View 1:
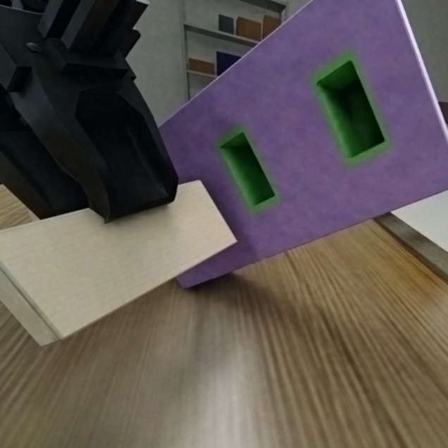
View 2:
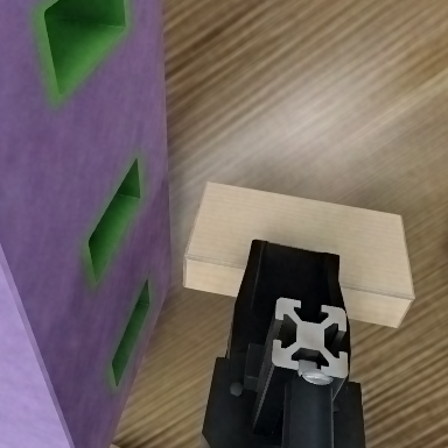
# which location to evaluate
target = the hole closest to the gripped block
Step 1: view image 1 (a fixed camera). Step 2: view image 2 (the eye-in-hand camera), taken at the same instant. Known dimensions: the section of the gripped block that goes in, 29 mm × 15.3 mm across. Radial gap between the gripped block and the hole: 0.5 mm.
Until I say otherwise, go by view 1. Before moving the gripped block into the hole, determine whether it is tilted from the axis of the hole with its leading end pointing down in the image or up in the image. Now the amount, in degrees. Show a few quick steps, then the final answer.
Leading end at x=209, y=216
50 mm back along its center line: x=65, y=275
If it were straight, that would be at x=62, y=265
The difference has a component of 11.1 px down in the image
At about 3.81 px/mm, that's 11.1 / 3.81 = 2.9 mm
Its tail end leans asin(2.9 / 50) = 3° that way, so its leading end points up in the image
=> 3 deg up

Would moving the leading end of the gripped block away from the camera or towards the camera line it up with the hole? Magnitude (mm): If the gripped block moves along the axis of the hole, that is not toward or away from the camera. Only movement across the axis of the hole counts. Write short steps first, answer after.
View 1: leading end at x=209, y=216, hole at x=246, y=171
View 2: leading end at x=194, y=231, hole at x=117, y=216
Let g be the gap along the axis, d the offset away from view 1's camera, and s the offset downward in view 1
s ≈ 14.7 mm
In view 1 it looks 19.7 mm out along the axis: 0.65 g + 0.76 d - 0.06 s = 19.7
In view 2 it looks 22.6 mm out along the axis: 0.95 g + 0.21 d + 0.25 s = 22.6
Solving: g = 17.2 mm, d = 12.4 mm
=> 12.4 mm towards

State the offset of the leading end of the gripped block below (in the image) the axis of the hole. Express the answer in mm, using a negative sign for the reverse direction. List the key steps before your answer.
Leading end at x=209, y=216, hole at x=246, y=171
Gap along the axis ≈ 17.4 mm
Pushed straight in, it lands at x=237, y=207
Its miss has a component of 32.6 px down in the image
Scale that way ≈ 2.22 px/mm
Offset = 32.6 / 2.22 = 14.7 mm
=> 14.7

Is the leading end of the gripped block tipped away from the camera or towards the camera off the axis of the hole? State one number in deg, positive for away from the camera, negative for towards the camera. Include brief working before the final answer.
If it were straight, the gripped block would be seen about 49° from end-on
It's seen about 51° from end-on
Its tail end leans 51 - 49 = 2° away from the camera, so its leading end points towards the camera
=> -2

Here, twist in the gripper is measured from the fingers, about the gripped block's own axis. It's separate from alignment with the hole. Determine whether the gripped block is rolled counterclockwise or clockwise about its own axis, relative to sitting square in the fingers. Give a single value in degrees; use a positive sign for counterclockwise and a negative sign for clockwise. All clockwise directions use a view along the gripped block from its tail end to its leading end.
-2
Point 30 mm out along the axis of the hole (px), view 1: x=190, y=181
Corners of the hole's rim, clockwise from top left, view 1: x=218, y=147, x=243, y=131, x=275, y=195, x=250, y=208
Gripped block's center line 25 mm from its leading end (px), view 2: x=277, y=247
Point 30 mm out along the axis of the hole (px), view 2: x=229, y=239
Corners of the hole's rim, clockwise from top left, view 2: x=137, y=156, x=140, y=198, x=96, y=284, x=87, y=240
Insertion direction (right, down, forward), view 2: [-0.98, -0.17, 0.12]
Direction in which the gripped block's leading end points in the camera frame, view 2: [-0.98, -0.17, 0.05]
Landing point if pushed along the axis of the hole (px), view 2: x=138, y=220
